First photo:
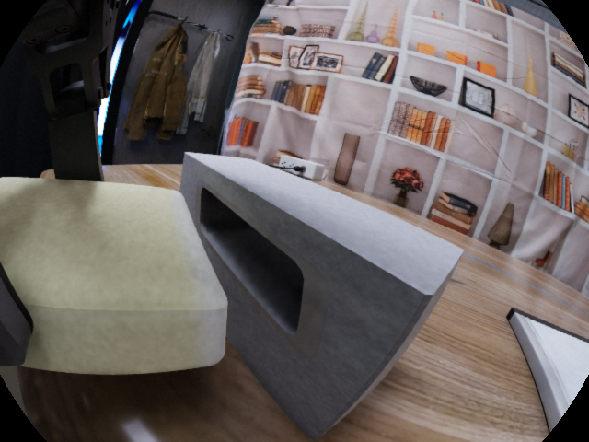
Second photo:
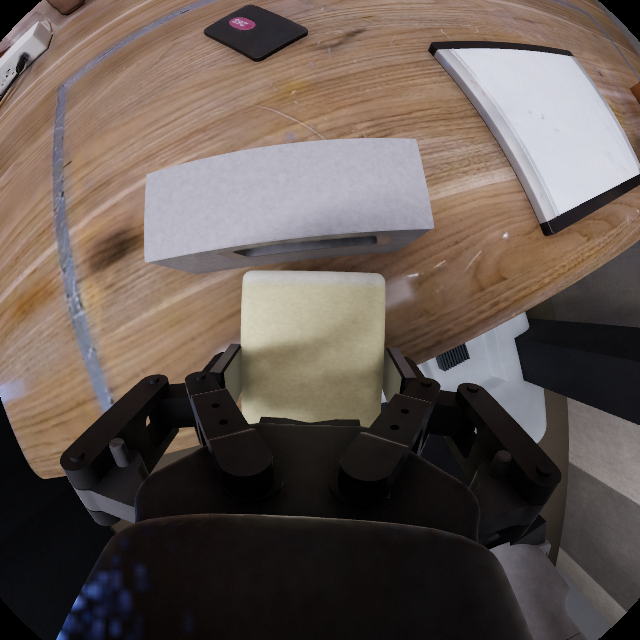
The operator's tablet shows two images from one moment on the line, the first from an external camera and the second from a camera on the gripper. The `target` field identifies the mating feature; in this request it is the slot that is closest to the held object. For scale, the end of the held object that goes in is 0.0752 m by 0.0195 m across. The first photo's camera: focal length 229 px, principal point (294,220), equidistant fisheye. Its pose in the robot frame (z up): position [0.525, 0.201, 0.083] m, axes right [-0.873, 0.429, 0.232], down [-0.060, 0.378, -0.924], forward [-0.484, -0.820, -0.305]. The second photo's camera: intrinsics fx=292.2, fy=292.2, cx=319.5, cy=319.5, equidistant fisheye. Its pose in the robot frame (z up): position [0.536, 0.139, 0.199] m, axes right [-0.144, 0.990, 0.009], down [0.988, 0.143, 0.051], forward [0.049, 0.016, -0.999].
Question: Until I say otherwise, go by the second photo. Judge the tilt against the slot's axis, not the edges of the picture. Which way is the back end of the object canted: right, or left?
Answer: It's canted left.

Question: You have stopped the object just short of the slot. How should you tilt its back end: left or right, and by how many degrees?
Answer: Right, 7.3°

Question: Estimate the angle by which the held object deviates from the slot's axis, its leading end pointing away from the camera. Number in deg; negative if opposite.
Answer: 4.2
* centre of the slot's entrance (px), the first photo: (232,242)
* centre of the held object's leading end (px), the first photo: (195,248)
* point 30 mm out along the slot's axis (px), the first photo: (147,249)
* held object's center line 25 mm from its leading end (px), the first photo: (117,244)
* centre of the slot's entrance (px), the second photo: (308,245)
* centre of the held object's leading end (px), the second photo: (316,272)
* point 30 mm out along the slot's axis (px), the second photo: (313,302)
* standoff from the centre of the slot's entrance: 15 mm
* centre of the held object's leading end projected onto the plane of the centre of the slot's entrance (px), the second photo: (314,245)
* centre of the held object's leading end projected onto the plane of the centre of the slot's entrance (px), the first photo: (236,244)

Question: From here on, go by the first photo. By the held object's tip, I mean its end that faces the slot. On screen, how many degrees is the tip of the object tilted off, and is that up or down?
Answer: 7.3°, down

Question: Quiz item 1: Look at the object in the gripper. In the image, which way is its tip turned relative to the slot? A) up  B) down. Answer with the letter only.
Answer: B

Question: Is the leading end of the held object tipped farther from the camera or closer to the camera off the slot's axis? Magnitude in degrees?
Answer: 4.3 degrees closer
